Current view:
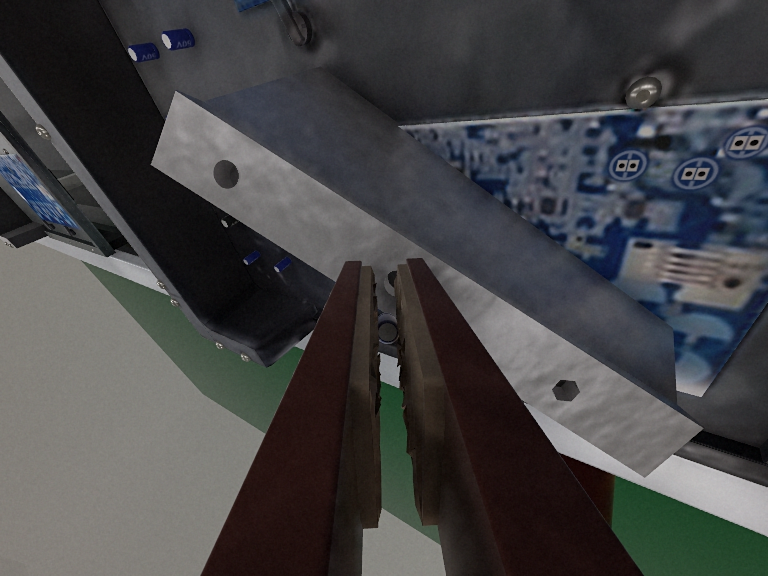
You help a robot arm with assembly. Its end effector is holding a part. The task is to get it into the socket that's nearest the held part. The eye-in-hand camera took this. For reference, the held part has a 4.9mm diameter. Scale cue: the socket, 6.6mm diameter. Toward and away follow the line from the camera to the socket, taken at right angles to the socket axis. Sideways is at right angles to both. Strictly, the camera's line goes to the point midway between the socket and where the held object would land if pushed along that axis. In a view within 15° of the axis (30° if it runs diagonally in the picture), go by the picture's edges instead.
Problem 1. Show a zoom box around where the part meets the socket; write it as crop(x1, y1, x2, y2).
crop(330, 250, 480, 400)
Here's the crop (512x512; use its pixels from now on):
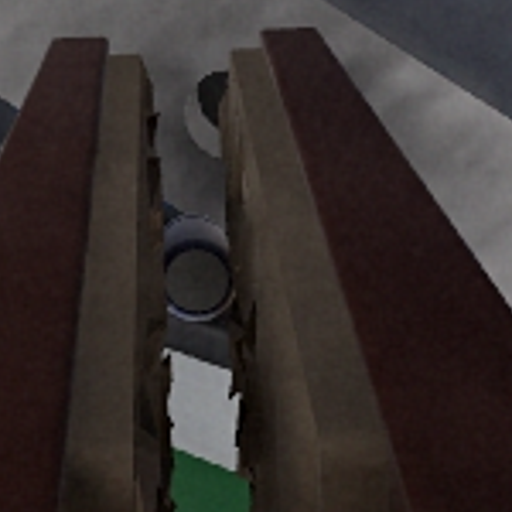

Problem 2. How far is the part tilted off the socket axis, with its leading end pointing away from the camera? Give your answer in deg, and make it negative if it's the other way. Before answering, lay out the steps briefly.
Leading end at [192, 248]
10 mm back along its center line: [196, 277]
If it were straight, that would be at [169, 309]
The difference has a component of 36.8 px towards the camera
At about 15.44 px/mm, that's 36.8 / 15.44 = 2.4 mm
Its tail end leans asin(2.4 / 10) = 14° that way, so its leading end points away from the camera
Final answer: 14

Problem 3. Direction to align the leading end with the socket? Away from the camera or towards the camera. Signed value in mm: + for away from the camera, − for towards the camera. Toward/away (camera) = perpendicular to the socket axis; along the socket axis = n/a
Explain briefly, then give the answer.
Leading end at [192, 248], socket at [231, 115]
Gap along the axis ≈ 5.9 mm
Pushed straight in, it lands at [203, 219]
Its miss has a component of 107.5 px away from the camera
Scale that way ≈ 13.17 px/mm
Offset = 107.5 / 13.17 = 8.2 mm
Final answer: -8.2

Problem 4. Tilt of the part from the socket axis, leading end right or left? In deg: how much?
5 deg left
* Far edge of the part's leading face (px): [179, 282]
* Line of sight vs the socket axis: 15 deg
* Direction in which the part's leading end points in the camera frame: [-0.02, -0.06, 1.00]
